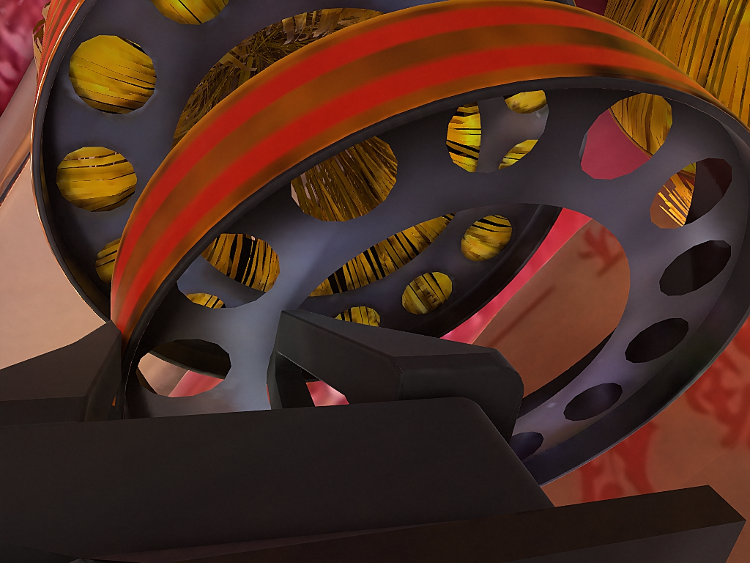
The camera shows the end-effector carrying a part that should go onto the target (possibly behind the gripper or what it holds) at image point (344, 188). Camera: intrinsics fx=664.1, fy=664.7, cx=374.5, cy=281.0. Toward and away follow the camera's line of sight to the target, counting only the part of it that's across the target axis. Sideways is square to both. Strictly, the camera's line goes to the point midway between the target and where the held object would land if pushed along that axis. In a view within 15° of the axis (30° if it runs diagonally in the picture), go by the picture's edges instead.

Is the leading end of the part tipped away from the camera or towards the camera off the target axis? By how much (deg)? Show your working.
If it were straight, the part would be seen about 47° from end-on
It's seen about 51° from end-on
Its rear end leans 51 - 47 = 4° away from the camera, so its leading end points towards the camera
Answer: Towards, 4°
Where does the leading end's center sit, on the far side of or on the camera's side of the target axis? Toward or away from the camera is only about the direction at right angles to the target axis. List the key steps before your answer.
Leading end at (426, 292), target at (344, 188)
Gap along the axis ≈ 33.3 mm
Pushed straight on, it lands at (387, 227)
Its miss has a component of 55.1 px away from the camera
Scale that way ≈ 2.58 px/mm
Offset = 55.1 / 2.58 = 21.4 mm
Answer: Far side
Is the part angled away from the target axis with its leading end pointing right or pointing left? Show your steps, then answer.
Leading end at (426, 292)
10 mm back along its center line: (438, 318)
If it were straight, that would be at (440, 315)
The difference has a component of 3.0 px left
At about 3.68 px/mm, that's 3.0 / 3.68 = 0.8 mm
Its rear end leans asin(0.8 / 10) = 5° that way, so its leading end points right
Answer: Right
